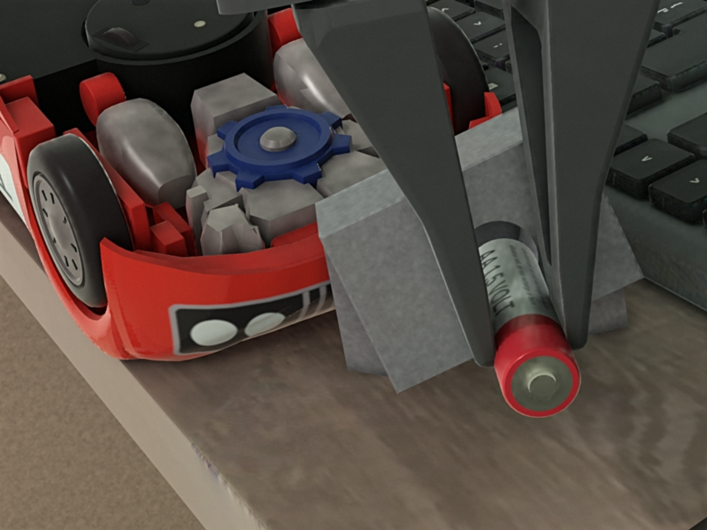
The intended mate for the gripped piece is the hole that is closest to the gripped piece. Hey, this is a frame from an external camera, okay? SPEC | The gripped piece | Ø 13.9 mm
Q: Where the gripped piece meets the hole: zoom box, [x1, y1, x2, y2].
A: [340, 160, 600, 420]
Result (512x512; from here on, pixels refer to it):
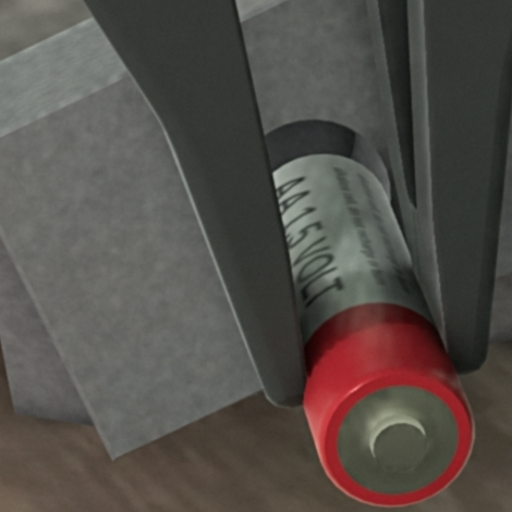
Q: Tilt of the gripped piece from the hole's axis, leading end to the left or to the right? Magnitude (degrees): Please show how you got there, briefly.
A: Leading end at (318, 216)
50 mm back along its center line: (400, 447)
If it were straight, that would be at (381, 349)
The difference has a component of 22.2 px to the right
At about 11.41 px/mm, that's 22.2 / 11.41 = 1.9 mm
Its tail end leans asin(1.9 / 50) = 2° that way, so its leading end points to the left
Answer: left, 2 degrees
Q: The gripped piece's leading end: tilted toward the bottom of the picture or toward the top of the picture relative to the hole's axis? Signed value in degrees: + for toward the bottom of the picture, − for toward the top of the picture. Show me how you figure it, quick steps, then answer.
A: Leading end at (318, 216)
50 mm back along its center line: (400, 447)
If it were straight, that would be at (381, 349)
The difference has a component of 101.1 px toward the bottom of the picture
At about 11.01 px/mm, that's 101.1 / 11.01 = 9.2 mm
Its tail end leans asin(9.2 / 50) = 11° that way, so its leading end points toward the top of the picture
Answer: -11
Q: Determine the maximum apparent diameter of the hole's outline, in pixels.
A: 160 px
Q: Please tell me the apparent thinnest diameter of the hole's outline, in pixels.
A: 153 px
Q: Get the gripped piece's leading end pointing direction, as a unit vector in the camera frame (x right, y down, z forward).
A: [-0.08, -0.40, 0.91]
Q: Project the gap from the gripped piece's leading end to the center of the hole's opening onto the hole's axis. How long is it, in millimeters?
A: Hard to tell when looking along the axis: probably 0 to 35 mm. A side view would settle it.
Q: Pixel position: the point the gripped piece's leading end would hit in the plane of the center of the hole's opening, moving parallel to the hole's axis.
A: (308, 195)
